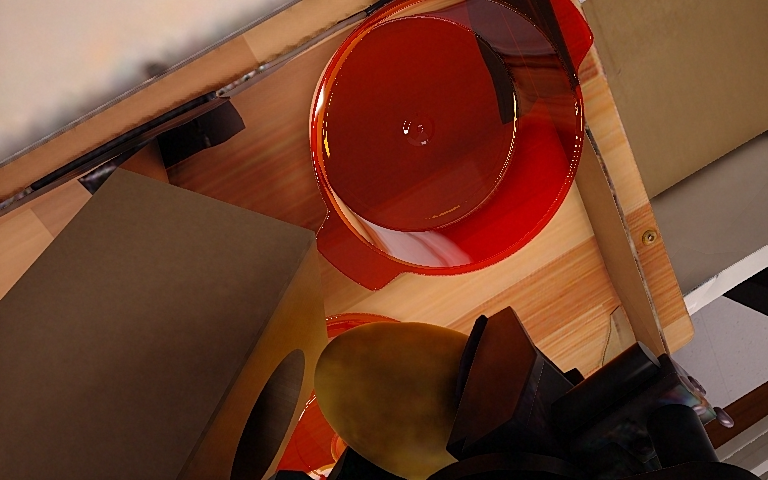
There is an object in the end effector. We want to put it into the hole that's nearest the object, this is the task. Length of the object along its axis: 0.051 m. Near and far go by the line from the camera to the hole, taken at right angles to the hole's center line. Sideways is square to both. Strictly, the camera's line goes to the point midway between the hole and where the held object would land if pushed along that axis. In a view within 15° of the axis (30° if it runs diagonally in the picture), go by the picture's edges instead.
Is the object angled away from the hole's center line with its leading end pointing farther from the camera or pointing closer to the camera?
Farther
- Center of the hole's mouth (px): (270, 423)
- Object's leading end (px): (319, 362)
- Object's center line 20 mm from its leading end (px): (401, 391)
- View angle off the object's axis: 75 degrees
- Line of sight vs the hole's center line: 75 degrees
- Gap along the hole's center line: 5.4 mm
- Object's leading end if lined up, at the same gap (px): (292, 432)
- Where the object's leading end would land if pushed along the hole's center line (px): (297, 354)
